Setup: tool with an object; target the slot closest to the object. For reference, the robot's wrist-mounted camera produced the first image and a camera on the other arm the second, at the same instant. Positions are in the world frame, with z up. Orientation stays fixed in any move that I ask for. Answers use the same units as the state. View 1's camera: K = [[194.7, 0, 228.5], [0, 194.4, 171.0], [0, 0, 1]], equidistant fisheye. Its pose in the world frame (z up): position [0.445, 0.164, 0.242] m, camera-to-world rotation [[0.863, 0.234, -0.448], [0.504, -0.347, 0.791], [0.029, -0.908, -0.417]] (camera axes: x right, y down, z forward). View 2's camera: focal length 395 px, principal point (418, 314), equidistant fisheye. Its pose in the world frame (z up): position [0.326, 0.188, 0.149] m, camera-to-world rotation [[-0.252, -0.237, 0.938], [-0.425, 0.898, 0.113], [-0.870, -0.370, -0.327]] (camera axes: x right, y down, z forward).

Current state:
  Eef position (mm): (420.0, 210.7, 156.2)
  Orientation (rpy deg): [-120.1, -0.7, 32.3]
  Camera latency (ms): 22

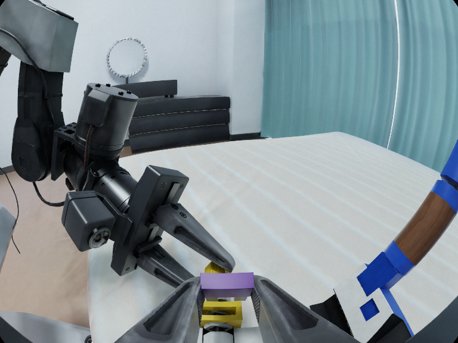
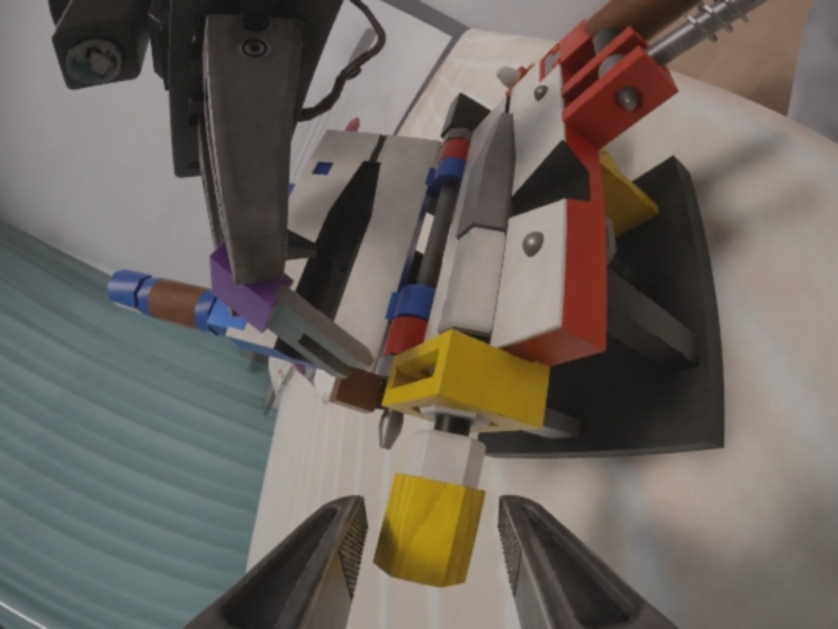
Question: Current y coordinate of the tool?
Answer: 210.7 mm

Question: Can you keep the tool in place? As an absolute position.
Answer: (420.0, 210.7, 156.2)
